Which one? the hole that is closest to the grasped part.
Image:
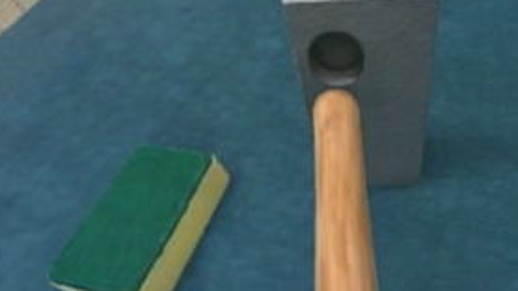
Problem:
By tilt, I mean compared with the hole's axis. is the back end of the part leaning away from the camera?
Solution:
no
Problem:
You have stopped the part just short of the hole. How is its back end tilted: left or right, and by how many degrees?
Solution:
Right, 3°
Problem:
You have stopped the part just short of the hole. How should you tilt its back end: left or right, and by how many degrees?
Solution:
Left, 3°
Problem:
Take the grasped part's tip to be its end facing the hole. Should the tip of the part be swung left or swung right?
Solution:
It should be swung right.
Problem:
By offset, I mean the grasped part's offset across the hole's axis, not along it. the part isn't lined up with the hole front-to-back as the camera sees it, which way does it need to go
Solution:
forward, toward the camera
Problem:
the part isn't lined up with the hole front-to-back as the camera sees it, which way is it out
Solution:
back, away from the camera
